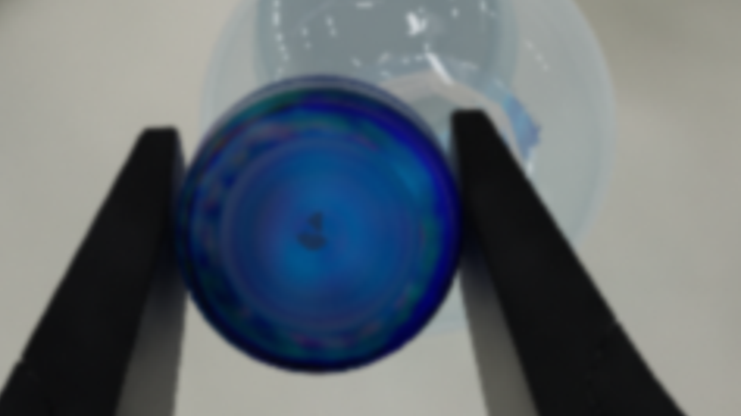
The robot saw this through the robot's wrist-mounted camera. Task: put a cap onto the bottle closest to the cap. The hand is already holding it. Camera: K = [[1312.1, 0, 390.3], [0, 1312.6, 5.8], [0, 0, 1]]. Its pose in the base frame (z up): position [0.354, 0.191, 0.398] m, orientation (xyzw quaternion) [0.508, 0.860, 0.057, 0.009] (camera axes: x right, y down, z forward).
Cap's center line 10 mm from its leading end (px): [320, 224]

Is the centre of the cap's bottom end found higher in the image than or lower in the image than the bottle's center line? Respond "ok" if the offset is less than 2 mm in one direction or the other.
ok

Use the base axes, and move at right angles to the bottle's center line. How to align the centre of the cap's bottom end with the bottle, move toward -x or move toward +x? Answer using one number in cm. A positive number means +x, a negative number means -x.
-0.60

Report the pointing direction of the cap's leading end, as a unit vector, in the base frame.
[0.06, 0.02, -1.00]
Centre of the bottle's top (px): [426, 187]
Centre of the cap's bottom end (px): [320, 207]

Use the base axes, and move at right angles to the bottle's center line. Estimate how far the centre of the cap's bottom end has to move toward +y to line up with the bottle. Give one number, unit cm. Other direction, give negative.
1.21
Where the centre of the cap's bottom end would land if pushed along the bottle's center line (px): [321, 183]

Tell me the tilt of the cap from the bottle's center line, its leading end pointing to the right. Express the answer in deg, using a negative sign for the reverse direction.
-1

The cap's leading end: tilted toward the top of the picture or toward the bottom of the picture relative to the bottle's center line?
Down

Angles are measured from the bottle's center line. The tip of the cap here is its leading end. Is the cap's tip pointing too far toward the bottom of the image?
Yes
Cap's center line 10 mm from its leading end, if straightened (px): [319, 230]

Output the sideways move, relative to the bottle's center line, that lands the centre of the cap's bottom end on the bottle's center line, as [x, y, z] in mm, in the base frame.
[-6.0, 12.1, 0.0]
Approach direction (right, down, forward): [-0.04, -0.11, 0.99]

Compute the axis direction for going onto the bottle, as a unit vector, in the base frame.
[0.00, 0.00, -1.00]
